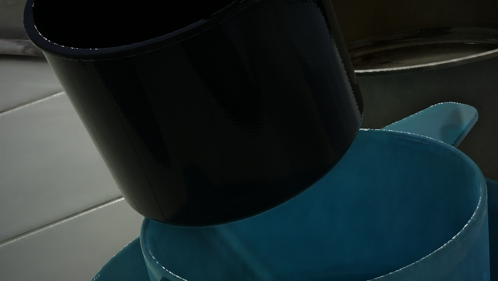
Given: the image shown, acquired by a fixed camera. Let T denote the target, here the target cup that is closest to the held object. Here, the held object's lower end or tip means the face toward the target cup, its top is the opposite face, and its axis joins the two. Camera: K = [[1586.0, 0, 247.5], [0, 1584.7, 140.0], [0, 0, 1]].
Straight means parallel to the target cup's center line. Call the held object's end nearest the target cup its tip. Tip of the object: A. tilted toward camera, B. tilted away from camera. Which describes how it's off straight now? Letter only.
B

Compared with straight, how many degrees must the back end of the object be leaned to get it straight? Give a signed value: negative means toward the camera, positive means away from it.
+8°

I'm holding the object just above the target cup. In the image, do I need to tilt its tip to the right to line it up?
No

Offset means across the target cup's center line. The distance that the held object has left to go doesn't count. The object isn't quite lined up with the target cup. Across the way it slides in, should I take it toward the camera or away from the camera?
toward

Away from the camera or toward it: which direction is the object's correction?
Toward the camera.

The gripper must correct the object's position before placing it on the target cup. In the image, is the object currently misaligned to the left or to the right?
To the left
